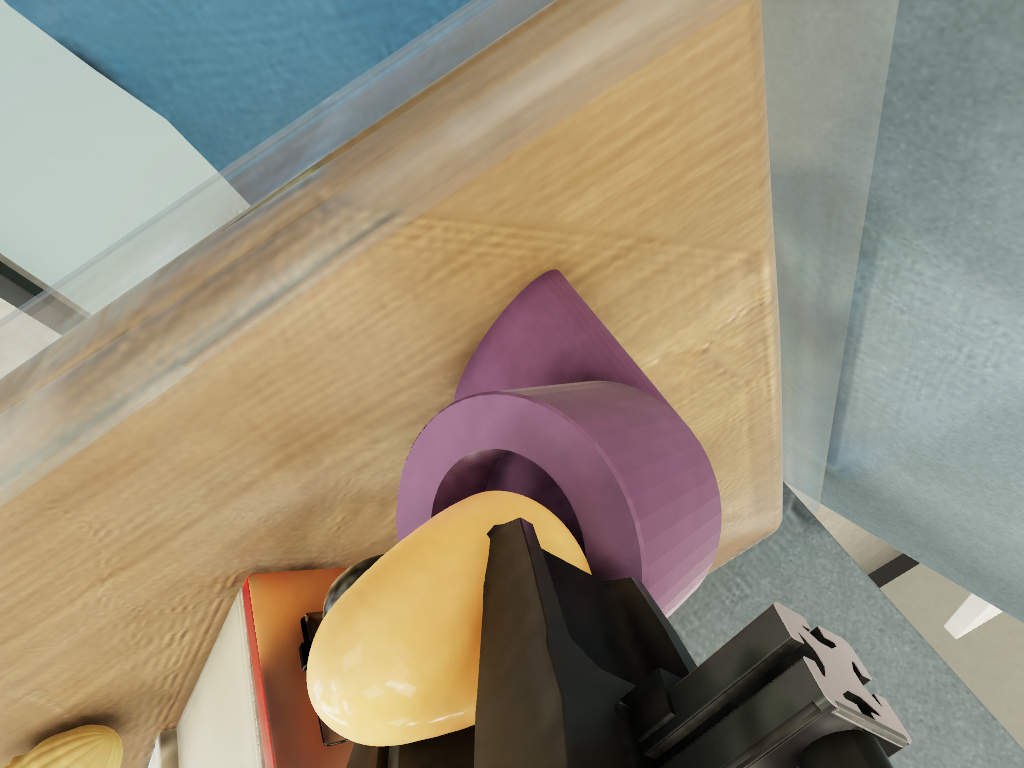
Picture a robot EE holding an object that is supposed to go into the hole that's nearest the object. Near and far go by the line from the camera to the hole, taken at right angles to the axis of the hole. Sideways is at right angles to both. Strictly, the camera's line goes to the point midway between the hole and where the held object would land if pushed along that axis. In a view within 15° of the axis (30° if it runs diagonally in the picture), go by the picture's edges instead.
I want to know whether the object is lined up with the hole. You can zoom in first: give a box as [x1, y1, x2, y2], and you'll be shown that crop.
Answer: [270, 298, 740, 768]
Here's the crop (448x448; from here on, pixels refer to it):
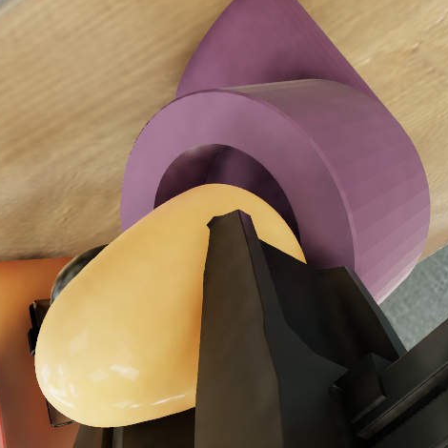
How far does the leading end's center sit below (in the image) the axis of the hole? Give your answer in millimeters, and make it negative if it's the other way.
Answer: +8
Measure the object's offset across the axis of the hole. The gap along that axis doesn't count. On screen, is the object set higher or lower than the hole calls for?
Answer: lower
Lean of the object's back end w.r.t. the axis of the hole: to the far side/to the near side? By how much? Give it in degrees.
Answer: Near side, 4.7°
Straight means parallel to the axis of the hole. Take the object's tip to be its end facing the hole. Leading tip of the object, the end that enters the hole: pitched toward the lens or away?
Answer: Away
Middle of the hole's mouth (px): (220, 235)
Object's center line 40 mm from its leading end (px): (78, 363)
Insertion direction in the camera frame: [0.59, -0.05, 0.81]
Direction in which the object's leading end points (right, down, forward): [0.52, -0.02, 0.85]
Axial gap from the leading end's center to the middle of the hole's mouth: 2 mm
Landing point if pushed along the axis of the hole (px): (234, 271)
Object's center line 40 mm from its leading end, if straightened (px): (64, 366)
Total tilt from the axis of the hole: 4.8°
